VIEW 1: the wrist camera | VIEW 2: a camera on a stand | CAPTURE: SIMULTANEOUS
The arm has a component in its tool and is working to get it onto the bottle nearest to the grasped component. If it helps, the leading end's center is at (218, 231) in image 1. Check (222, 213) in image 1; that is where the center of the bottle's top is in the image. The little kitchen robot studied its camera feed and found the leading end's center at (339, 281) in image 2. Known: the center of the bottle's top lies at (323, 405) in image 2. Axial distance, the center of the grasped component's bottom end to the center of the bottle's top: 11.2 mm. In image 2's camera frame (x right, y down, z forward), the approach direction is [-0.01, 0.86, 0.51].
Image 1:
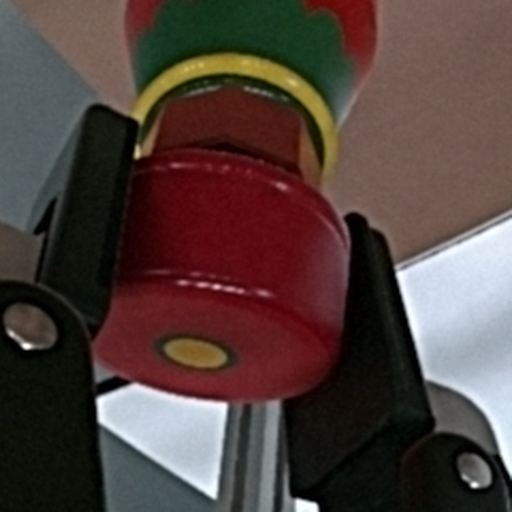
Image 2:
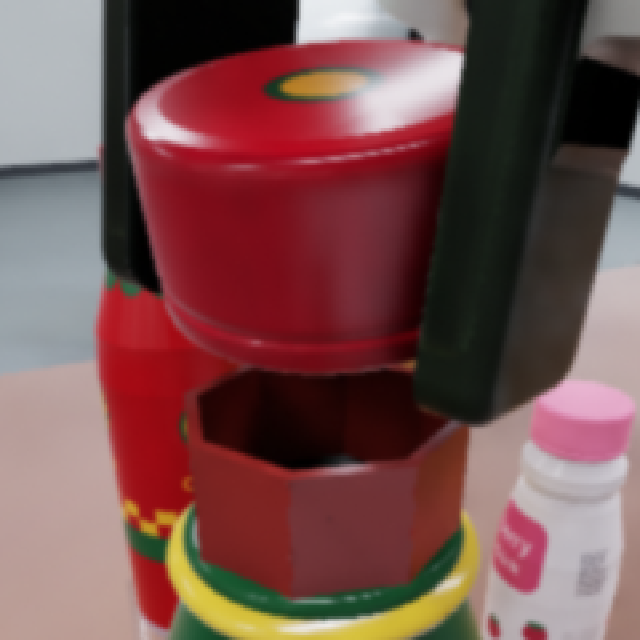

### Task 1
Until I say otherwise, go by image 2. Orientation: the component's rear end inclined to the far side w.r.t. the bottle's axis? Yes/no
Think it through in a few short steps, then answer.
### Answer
If it were straight, the component would be seen about 74° from end-on
It's seen about 63° from end-on
Its rear end leans 74 - 63 = 11° to the near side, so its leading end points to the far side
Answer: no
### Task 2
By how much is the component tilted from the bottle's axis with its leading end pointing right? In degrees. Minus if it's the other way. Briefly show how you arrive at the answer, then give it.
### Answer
Leading end at (339, 281)
10 mm back along its center line: (332, 185)
If it were straight, that would be at (340, 179)
The difference has a component of 8.4 px left
At about 10.34 px/mm, that's 8.4 / 10.34 = 0.8 mm
Its rear end leans asin(0.8 / 10) = 5° that way, so its leading end points right
Answer: 5
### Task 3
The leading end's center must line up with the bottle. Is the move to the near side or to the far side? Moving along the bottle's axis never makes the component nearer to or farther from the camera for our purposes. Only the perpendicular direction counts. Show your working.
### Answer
Image 2: leading end at (339, 281), bottle at (323, 405)
Image 1: leading end at (218, 231), bottle at (222, 213)
Let g be the gap along the axis, d the offset away from image 2's camera, and s the offset to the right in image 2
s ≈ 1.7 mm
In image 2 it looks 13.0 mm out along the axis: 0.9 g + 0.43 d - 0.01 s = 13.0
In image 1 it looks 2.5 mm out along the axis: 0.68 g - 0.71 d - 0.19 s = 2.5
Solving: g = 11.2 mm, d = 6.8 mm
Answer: near side
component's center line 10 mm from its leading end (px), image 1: (206, 293)
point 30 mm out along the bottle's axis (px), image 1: (197, 369)
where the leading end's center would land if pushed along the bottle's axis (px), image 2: (339, 380)
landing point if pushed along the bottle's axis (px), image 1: (226, 179)
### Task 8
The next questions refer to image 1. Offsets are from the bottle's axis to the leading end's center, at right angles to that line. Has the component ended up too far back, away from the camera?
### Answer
No
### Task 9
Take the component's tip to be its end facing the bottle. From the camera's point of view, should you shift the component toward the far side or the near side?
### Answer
The far side
